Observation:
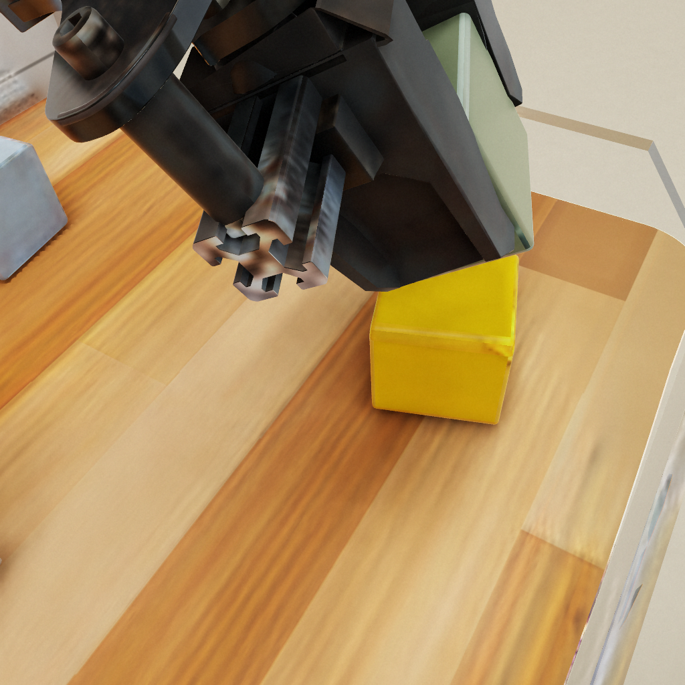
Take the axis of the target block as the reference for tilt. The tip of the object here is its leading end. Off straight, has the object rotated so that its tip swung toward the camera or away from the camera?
Away from the camera
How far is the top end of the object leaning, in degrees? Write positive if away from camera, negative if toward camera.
-8°
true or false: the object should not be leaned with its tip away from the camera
true
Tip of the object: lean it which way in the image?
Left
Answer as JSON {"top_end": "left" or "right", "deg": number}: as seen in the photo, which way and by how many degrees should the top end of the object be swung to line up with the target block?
{"top_end": "right", "deg": 28}
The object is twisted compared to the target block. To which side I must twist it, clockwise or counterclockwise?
Clockwise
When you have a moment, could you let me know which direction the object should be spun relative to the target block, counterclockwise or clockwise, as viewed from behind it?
Clockwise
